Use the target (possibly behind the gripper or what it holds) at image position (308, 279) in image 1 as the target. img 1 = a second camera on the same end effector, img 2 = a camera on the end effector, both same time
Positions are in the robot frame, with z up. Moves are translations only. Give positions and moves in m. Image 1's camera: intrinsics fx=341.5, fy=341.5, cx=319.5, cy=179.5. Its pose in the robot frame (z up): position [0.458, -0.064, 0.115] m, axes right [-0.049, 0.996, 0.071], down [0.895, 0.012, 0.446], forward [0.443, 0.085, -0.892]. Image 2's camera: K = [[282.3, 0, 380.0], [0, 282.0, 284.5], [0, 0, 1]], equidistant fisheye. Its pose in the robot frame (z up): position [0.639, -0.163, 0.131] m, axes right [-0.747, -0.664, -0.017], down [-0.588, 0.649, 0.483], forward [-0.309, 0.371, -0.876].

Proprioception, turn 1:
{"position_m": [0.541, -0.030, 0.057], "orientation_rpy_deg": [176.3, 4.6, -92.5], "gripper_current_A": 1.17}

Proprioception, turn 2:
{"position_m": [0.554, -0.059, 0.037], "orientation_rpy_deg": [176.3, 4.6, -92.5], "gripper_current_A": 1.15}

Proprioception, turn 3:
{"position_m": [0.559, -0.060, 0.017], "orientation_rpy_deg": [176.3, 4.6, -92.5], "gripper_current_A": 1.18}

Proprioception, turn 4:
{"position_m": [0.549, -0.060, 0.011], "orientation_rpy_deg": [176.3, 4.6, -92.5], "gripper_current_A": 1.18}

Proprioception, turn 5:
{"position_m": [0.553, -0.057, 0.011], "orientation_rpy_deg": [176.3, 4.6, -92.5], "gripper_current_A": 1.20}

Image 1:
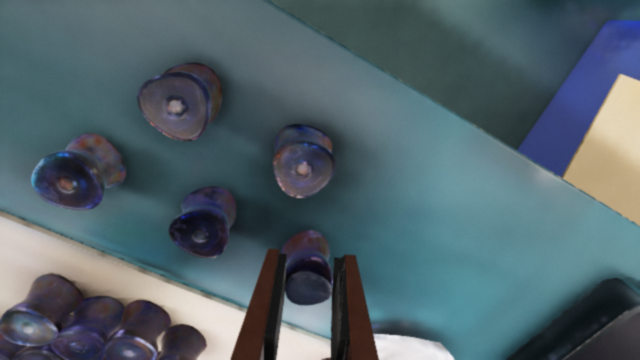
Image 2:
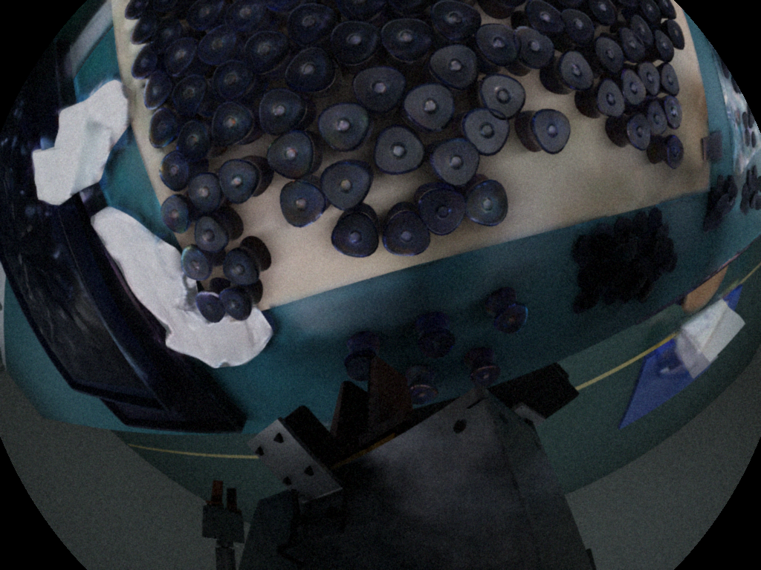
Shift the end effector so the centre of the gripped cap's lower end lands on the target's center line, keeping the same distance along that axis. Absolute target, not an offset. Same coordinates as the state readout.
[0.553, -0.057, 0.011]

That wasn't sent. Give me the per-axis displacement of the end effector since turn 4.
[0.004, 0.003, 0.000]

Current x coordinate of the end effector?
0.553 m
